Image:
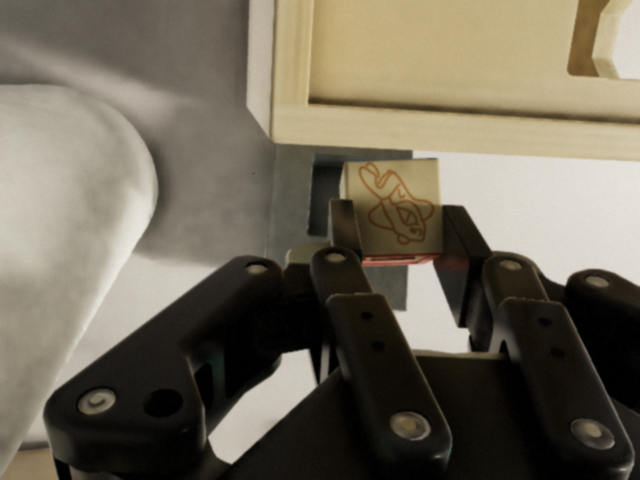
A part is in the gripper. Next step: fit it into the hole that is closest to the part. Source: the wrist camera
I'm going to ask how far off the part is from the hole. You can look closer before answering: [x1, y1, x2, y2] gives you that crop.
[220, 140, 560, 480]
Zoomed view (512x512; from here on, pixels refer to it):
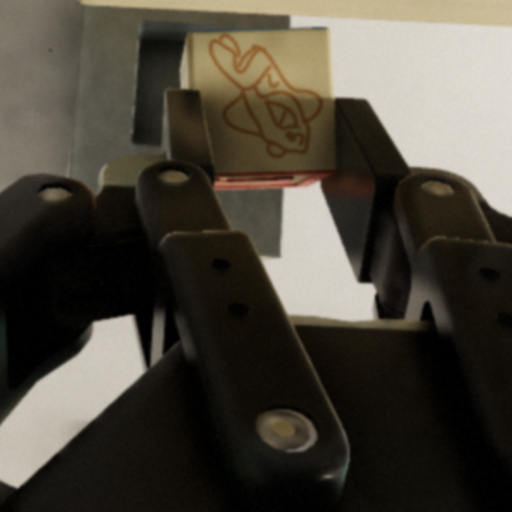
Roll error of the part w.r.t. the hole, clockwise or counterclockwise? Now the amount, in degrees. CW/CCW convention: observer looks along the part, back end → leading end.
counterclockwise, 5.4°
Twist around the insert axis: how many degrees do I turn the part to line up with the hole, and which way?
5.4°, clockwise
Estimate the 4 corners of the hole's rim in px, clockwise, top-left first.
(139, 19), (263, 27), (257, 152), (130, 144)
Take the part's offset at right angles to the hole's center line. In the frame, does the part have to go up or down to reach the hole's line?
It has to go up in the frame.
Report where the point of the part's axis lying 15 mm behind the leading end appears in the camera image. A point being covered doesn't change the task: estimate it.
(252, 114)
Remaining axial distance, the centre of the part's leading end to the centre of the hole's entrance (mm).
Unclear from nearly end-on: roughly 20 to 44 mm. A look from the side would help.
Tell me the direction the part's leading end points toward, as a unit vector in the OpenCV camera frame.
[-0.01, 0.13, 0.99]
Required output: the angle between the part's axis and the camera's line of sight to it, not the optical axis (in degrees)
11.7°
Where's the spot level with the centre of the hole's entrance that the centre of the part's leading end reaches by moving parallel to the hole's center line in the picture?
(229, 148)
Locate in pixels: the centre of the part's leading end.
(244, 125)
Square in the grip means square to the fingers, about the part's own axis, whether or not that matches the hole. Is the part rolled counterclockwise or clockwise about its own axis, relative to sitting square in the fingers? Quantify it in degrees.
counterclockwise, 3.6°
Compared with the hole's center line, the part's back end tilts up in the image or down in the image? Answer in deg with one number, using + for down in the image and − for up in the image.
1.3
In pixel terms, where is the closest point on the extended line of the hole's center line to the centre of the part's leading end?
(207, 52)
